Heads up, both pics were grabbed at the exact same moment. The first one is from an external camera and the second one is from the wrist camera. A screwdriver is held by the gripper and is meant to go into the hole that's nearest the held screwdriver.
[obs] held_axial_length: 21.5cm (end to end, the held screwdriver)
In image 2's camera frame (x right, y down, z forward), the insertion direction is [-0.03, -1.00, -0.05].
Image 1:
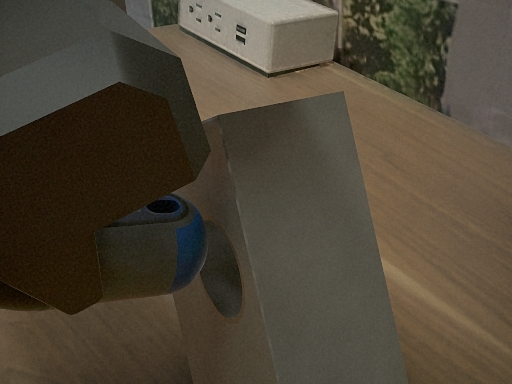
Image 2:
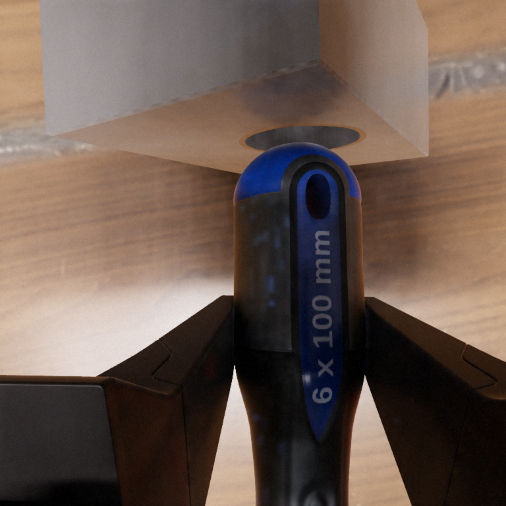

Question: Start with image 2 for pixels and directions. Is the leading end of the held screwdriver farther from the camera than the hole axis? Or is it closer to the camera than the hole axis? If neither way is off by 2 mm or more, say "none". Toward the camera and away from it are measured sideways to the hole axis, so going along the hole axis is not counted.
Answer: Closer

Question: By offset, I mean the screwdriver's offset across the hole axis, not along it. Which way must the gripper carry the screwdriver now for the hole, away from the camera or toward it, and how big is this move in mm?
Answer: Away from the camera, 12.6 mm.

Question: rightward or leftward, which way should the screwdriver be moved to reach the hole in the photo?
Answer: rightward

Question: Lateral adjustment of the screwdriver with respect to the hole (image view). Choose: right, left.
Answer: Right

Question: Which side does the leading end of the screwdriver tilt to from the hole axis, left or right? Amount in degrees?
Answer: 0°

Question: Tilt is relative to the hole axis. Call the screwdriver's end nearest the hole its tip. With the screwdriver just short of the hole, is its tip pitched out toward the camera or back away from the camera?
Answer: Back away from the camera

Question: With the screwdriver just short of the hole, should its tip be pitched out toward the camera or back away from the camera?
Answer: Out toward the camera
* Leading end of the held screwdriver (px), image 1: [199, 238]
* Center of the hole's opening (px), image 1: [217, 269]
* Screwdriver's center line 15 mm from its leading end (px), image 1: [158, 242]
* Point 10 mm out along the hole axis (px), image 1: [191, 277]
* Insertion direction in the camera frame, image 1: [0.87, -0.22, 0.45]
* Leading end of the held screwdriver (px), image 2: [295, 150]
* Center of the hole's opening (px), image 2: [301, 140]
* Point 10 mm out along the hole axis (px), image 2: [302, 173]
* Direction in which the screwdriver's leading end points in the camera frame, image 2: [0.00, -0.99, 0.13]
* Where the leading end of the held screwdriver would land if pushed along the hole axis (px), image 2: [295, 130]
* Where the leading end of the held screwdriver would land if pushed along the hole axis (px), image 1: [214, 234]

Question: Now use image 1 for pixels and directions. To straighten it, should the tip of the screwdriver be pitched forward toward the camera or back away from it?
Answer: The tip should be pitched forward toward the camera.

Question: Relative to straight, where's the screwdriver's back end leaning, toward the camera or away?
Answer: It's leaning toward the camera.
